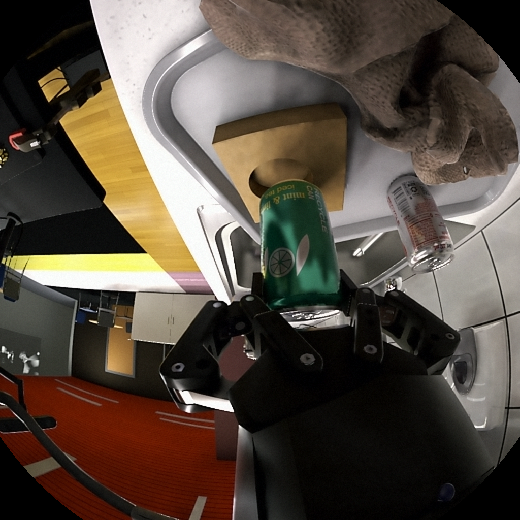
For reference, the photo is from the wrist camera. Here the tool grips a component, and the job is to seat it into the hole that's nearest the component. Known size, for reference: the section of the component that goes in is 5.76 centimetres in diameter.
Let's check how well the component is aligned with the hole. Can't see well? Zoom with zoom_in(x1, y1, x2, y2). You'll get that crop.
zoom_in(170, 150, 410, 390)
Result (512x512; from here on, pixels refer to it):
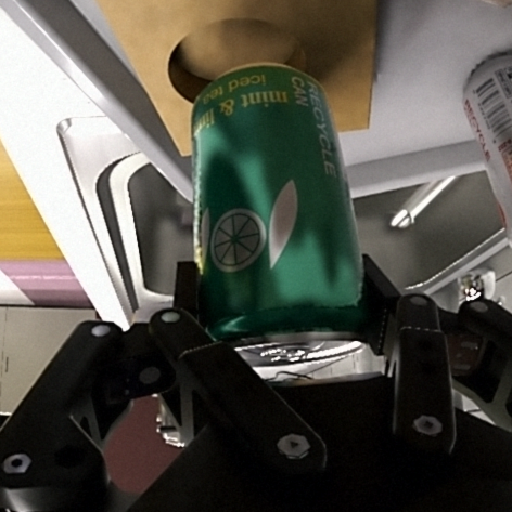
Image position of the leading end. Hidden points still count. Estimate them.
[258, 99]
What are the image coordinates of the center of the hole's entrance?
[237, 70]
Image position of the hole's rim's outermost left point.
[169, 78]
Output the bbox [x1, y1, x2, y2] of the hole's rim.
[167, 18, 305, 112]
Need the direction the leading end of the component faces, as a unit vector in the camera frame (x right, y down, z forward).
[-0.03, -0.92, 0.40]
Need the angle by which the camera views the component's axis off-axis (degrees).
50
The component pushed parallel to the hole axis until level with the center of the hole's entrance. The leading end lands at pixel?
[255, 75]
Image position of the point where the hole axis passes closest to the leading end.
[239, 94]
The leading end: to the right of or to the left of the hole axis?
Right
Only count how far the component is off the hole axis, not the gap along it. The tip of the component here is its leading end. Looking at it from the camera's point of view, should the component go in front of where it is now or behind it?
front
